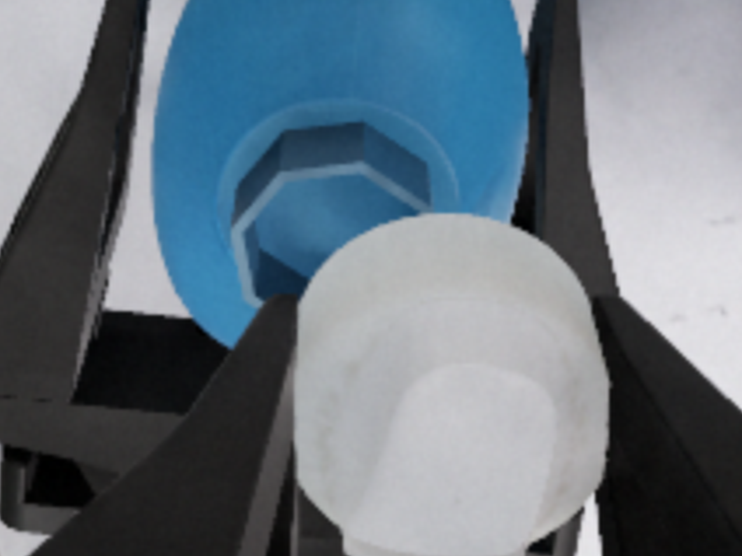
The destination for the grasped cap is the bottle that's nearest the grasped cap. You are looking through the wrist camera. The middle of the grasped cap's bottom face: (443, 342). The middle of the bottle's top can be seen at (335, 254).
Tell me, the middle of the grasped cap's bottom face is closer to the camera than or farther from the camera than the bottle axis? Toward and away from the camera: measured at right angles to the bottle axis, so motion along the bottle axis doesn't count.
closer
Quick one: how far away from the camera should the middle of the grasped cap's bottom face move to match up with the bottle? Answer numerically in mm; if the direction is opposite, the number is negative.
6.5
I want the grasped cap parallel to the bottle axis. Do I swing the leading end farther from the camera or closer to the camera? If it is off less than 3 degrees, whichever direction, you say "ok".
ok
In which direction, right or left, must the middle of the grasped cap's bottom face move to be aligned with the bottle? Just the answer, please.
left
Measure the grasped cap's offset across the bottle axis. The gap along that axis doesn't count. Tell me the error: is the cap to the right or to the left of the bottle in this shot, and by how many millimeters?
To the right, 12.0 millimeters
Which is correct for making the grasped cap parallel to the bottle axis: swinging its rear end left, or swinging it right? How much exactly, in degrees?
0 degrees
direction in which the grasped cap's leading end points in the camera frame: [0.02, -0.38, 0.93]
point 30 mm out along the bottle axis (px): (331, 414)
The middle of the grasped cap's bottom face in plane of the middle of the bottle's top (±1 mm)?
no
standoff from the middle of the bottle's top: 26.8 mm
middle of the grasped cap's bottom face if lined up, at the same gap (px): (331, 394)
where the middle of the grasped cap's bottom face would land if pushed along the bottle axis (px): (432, 206)
